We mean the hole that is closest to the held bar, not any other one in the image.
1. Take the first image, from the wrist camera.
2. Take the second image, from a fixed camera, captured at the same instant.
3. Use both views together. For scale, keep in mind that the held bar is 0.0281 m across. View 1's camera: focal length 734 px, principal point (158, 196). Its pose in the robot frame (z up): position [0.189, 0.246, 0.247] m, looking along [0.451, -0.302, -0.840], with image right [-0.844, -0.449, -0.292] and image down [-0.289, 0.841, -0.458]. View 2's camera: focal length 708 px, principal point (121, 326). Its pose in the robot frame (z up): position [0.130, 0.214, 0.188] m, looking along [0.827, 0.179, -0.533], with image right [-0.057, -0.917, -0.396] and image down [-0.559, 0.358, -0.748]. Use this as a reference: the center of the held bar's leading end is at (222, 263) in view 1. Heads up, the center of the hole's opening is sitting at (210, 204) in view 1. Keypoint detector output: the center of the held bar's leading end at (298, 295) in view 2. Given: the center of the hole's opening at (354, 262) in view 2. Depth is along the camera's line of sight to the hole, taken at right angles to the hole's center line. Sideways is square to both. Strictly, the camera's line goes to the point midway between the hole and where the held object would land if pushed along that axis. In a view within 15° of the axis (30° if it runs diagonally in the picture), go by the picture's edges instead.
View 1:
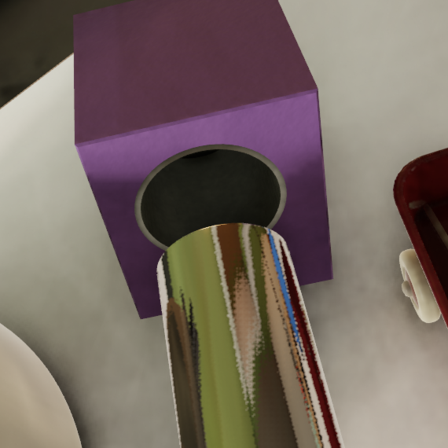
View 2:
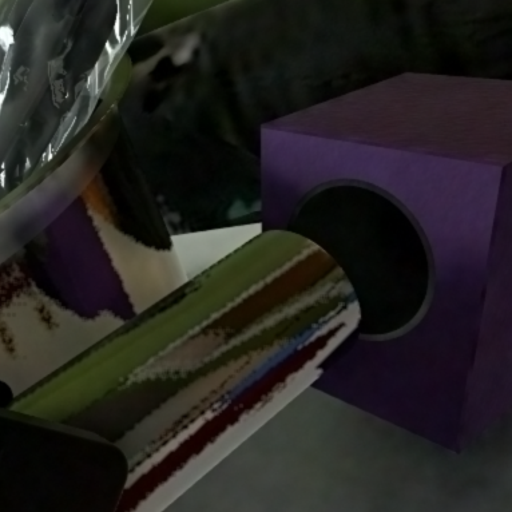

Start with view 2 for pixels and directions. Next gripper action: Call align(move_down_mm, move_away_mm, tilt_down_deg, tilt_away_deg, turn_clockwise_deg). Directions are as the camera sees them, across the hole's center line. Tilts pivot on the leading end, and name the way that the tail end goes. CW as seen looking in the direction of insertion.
align(-0.2, -0.4, -6, -5, 0)
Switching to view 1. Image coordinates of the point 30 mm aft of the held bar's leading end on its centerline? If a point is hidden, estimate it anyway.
(250, 396)
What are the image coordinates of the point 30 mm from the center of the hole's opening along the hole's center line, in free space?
(232, 307)
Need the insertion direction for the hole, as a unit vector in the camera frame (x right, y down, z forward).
[-0.09, -0.66, 0.74]
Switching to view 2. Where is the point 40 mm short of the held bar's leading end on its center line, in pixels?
(145, 410)
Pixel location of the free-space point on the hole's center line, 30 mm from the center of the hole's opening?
(256, 318)
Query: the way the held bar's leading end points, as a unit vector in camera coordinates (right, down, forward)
[0.75, -0.50, 0.45]
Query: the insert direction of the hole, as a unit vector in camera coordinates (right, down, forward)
[0.76, -0.38, 0.52]
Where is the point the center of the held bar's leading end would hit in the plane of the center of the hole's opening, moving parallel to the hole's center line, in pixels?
(353, 264)
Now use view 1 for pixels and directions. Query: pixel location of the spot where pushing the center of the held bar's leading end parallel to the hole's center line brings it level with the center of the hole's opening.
(210, 206)
